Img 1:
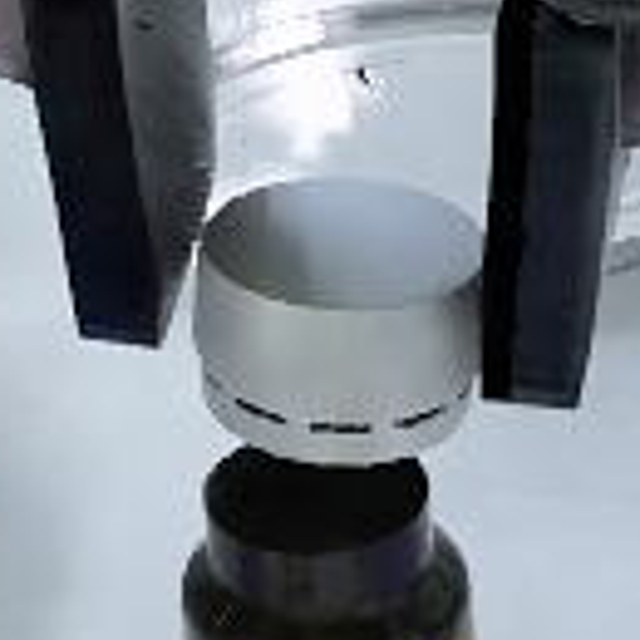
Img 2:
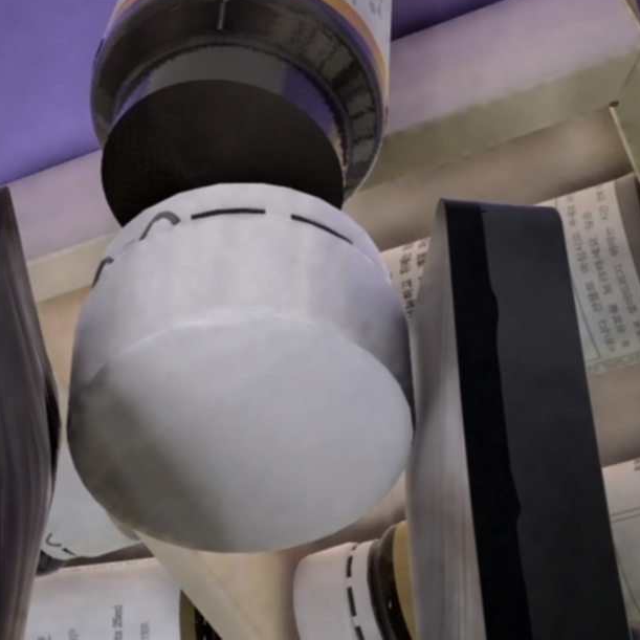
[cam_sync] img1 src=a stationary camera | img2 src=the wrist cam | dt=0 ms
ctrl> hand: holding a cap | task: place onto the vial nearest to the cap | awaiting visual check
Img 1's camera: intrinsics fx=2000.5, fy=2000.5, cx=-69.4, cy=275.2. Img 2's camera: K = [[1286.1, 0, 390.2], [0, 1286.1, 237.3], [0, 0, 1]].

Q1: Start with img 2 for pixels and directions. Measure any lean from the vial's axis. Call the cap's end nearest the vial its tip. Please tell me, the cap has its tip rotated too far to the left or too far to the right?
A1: Too far to the left.

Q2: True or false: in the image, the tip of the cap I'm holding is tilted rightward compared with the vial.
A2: False

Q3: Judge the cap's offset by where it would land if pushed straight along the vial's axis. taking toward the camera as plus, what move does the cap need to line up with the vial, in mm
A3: +1.8 mm

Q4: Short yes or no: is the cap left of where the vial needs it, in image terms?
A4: No

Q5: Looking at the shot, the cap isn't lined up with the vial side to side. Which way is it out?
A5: Right

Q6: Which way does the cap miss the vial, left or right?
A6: right
